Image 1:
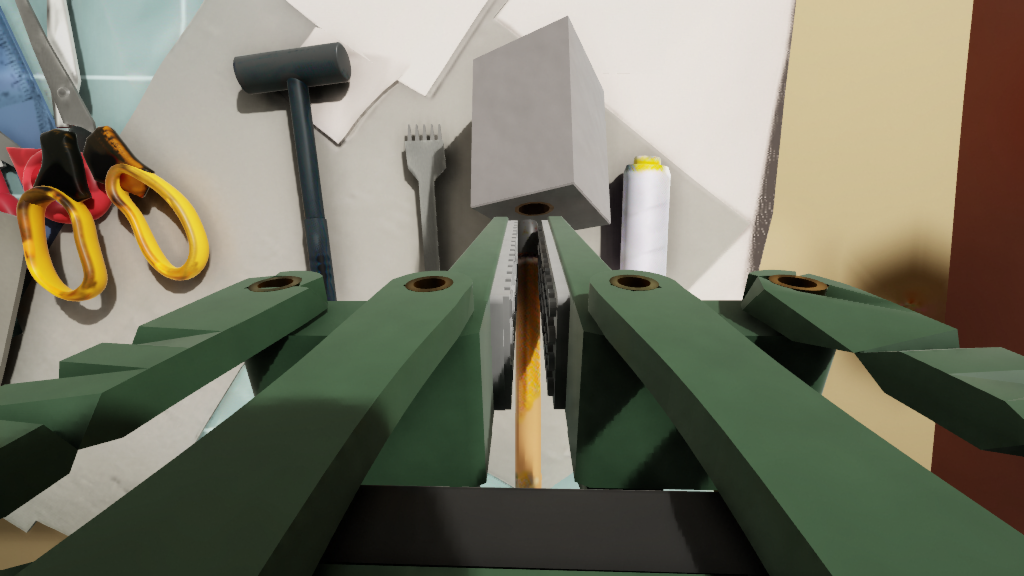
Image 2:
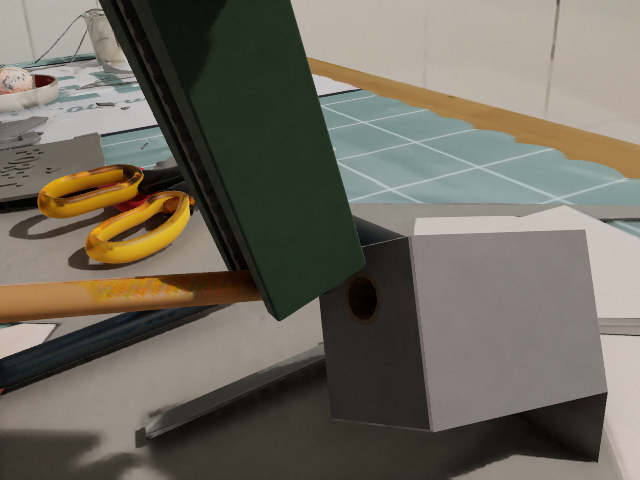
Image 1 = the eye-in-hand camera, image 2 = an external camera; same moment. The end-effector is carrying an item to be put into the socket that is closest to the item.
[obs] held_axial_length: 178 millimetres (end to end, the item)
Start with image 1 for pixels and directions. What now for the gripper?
Shift the item 2.4 mm right and 4.4 mm away from the camera. Then push it straight in.
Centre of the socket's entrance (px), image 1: [534, 209]
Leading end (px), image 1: [527, 222]
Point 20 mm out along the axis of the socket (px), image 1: [535, 263]
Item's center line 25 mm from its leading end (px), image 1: [527, 294]
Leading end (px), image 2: [337, 279]
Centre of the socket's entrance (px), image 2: [362, 298]
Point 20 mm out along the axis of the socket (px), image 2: [289, 305]
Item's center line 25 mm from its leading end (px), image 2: [240, 285]
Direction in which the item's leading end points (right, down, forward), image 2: [0.84, -0.02, 0.54]
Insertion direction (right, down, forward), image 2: [0.84, -0.03, 0.55]
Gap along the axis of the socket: 6.5 mm
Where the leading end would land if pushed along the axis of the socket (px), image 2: [359, 277]
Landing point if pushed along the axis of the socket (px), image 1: [527, 204]
